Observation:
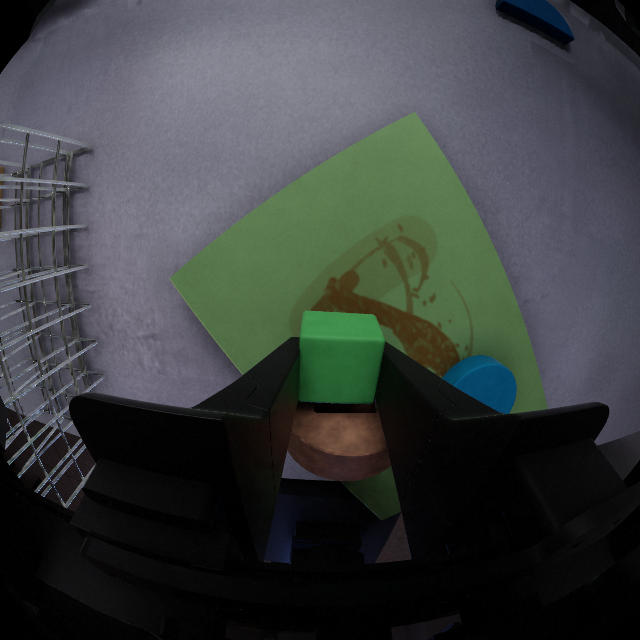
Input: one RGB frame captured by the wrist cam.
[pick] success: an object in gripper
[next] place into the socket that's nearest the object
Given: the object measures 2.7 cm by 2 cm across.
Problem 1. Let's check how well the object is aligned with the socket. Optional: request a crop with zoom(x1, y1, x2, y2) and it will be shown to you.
zoom(250, 310, 450, 510)
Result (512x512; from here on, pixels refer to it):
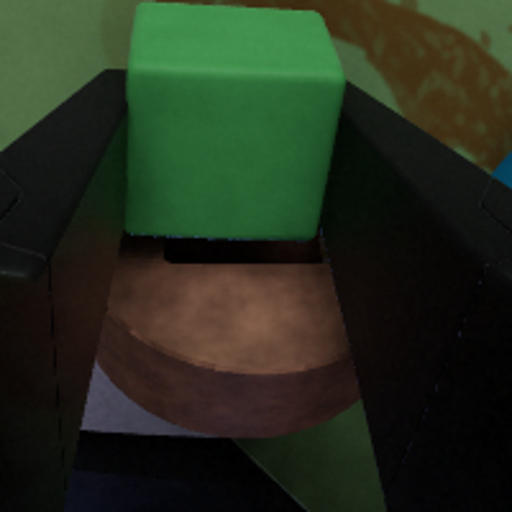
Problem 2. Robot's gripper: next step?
Swing the object's rear end 10° closer to the camera, pivoting on its leading end. Move the object 6 mm right and 4 mm farther from the camera. Then guide it straight in.
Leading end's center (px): x=217, y=198
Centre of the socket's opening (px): x=253, y=212
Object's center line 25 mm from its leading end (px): x=233, y=47
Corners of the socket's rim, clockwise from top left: x=166, y=164, x=331, y=166, x=349, y=263, x=163, y=263
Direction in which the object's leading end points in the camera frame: [-0.06, 0.91, 0.42]
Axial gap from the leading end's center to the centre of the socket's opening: 6 mm
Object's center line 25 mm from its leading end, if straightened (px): x=228, y=65
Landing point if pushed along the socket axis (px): x=215, y=225
